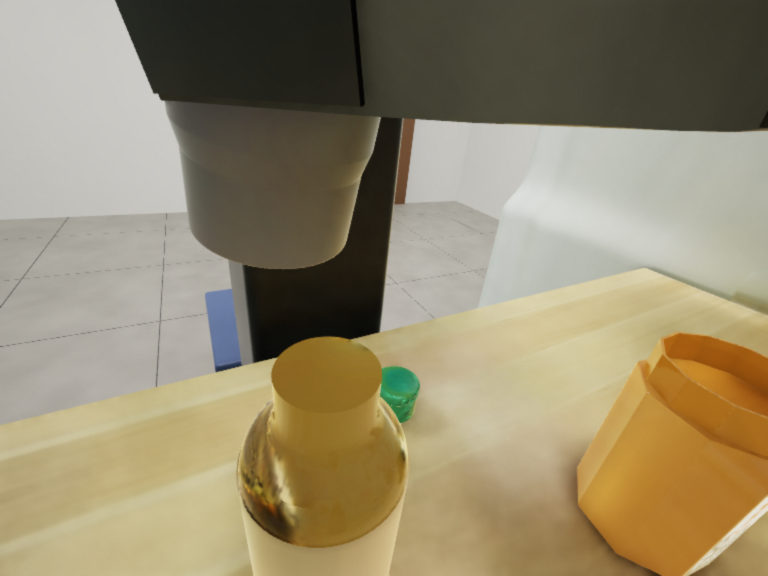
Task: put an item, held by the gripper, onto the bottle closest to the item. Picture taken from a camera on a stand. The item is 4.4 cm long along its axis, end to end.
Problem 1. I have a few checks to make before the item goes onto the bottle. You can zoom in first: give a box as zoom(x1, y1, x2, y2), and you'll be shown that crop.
zoom(80, 0, 540, 460)
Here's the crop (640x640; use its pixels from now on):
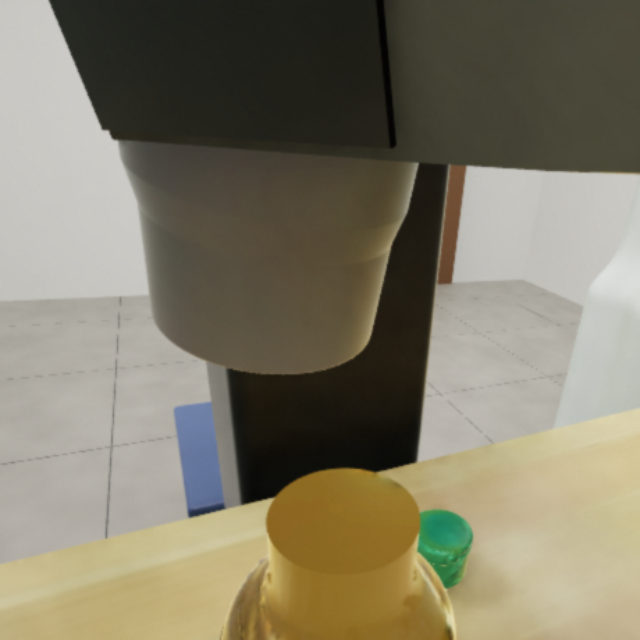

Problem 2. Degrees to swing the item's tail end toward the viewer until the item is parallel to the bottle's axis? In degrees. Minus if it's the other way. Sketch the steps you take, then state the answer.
If it were straight, the item would be seen about 71° from end-on
It's seen about 61° from end-on
Its tail end leans 71 - 61 = 10° toward the viewer, so its leading end points away from the viewer
Answer: -10

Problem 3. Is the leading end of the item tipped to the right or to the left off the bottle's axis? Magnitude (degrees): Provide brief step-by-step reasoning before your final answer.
Leading end at [269, 314]
10 mm back along its center line: [274, 239]
If it were straight, that would be at [264, 233]
The difference has a component of 10.9 px to the right
At about 8.92 px/mm, that's 10.9 / 8.92 = 1.2 mm
Its tail end leans asin(1.2 / 10) = 7° that way, so its leading end points to the left
Answer: 7° left

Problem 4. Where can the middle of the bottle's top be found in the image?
[345, 514]

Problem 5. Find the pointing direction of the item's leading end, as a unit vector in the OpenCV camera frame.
[-0.25, 0.78, 0.58]

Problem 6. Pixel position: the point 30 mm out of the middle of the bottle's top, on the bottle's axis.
[349, 343]

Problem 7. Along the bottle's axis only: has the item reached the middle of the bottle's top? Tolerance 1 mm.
No

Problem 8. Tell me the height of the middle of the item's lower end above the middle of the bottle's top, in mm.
33.3

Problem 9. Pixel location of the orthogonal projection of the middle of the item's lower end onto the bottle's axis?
[349, 320]

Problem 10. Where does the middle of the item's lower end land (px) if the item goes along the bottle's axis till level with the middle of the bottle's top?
[280, 512]
